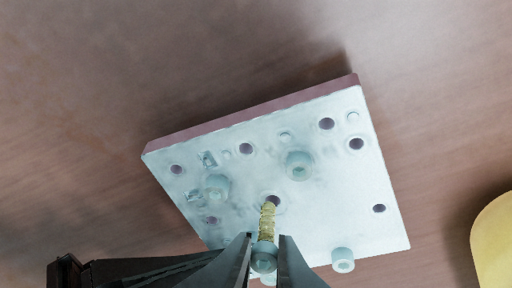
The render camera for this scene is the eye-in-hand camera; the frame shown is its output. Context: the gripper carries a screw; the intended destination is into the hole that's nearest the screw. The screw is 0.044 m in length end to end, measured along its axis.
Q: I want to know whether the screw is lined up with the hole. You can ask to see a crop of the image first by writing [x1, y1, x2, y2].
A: [220, 180, 320, 280]
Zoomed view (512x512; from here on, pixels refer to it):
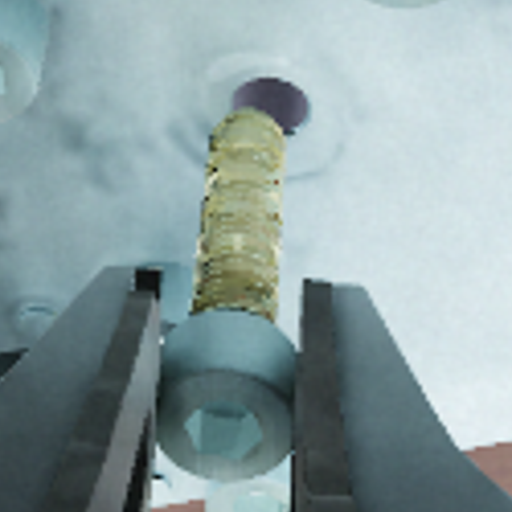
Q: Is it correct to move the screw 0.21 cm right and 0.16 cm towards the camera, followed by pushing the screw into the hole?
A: No. Tilt the screw's rear end 11° away from the camera, pivoting on its leading end. Then make that move, and slide it straight in.
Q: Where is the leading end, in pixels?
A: [246, 133]
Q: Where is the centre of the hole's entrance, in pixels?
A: [269, 108]
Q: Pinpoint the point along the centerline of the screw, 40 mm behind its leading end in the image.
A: [224, 401]
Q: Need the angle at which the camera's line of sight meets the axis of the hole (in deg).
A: 44°
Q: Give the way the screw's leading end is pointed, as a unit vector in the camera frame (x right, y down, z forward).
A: [0.08, -0.42, 0.91]
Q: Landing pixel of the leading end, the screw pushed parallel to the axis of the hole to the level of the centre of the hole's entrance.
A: [248, 117]
